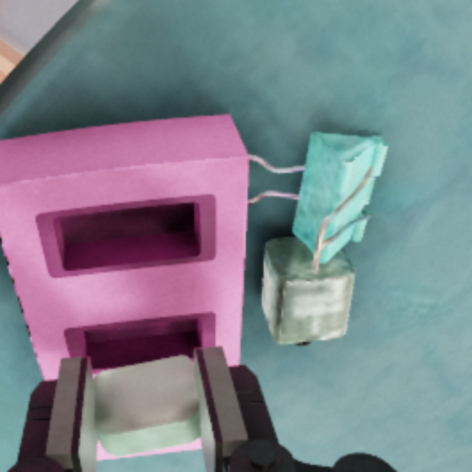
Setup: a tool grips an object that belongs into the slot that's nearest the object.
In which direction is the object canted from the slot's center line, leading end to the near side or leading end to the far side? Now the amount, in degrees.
2.5° to the far side
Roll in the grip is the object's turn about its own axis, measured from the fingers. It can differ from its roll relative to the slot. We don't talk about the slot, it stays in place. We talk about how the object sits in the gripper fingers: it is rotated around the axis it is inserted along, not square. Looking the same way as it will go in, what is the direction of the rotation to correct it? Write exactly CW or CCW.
CW
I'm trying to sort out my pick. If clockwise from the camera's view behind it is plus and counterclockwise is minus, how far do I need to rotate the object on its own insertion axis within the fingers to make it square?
9.2°
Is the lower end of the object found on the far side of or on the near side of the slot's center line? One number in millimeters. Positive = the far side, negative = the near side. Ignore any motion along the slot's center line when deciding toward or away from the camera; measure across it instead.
3
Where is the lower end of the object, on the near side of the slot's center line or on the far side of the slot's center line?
far side
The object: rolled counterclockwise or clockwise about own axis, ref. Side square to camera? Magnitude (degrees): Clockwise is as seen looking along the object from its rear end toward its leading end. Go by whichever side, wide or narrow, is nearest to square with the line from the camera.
9.2° counterclockwise
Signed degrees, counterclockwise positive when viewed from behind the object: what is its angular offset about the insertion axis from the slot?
+7.7
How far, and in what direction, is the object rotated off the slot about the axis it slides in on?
7.7 degrees counterclockwise
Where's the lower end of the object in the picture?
(145, 375)
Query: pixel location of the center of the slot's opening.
(142, 344)
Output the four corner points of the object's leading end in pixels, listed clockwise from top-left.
(93, 373), (189, 353), (195, 377), (102, 396)
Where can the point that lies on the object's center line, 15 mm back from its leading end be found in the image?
(148, 419)
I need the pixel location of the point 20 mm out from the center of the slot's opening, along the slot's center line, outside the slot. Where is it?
(148, 403)
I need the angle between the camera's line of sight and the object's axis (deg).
47.1
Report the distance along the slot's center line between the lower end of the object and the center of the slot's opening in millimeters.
8 mm
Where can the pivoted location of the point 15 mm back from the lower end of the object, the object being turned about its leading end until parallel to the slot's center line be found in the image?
(149, 421)
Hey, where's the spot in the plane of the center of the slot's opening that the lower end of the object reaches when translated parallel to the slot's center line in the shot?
(142, 352)
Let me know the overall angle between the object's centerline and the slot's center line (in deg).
2.6
